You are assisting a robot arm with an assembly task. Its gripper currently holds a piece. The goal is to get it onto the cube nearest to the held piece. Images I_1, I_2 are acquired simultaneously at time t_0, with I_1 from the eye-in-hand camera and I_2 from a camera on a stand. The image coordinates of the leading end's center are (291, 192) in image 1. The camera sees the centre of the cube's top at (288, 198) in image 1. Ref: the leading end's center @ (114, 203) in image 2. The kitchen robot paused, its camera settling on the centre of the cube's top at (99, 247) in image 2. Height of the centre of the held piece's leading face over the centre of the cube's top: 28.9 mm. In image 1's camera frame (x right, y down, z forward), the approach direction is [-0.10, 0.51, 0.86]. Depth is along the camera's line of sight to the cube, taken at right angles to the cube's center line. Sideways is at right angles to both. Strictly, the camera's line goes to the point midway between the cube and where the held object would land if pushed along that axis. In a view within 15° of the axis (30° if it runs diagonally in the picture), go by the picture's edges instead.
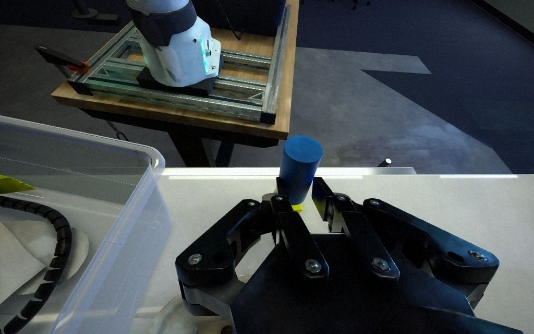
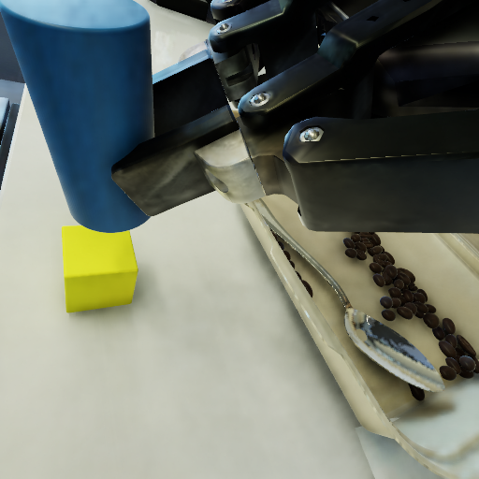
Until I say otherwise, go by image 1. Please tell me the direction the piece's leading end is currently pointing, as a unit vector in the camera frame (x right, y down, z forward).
[-0.07, 0.65, 0.76]
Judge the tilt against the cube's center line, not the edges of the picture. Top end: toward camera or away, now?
away
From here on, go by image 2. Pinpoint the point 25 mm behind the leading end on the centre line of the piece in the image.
(104, 143)
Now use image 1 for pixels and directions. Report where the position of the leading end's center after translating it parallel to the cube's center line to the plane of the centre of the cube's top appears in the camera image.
(285, 202)
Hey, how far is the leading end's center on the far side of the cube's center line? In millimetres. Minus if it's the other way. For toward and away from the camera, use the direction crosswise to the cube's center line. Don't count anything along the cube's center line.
-5.2
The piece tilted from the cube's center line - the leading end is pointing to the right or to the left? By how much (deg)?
6° right
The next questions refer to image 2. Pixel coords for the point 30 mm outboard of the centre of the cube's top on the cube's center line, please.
(102, 194)
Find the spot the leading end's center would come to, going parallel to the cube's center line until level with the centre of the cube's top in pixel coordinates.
(110, 253)
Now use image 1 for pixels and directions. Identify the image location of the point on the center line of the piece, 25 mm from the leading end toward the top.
(295, 177)
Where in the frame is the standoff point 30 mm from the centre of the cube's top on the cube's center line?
(294, 188)
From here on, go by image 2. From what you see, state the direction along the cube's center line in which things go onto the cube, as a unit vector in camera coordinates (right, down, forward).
[-0.33, 0.67, 0.67]
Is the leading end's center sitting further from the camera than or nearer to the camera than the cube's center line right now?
nearer
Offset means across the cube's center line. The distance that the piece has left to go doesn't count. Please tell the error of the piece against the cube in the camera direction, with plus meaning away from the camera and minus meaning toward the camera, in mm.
-3.0 mm
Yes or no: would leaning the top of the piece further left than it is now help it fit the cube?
no
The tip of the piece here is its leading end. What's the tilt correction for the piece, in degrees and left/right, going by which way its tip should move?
10° left
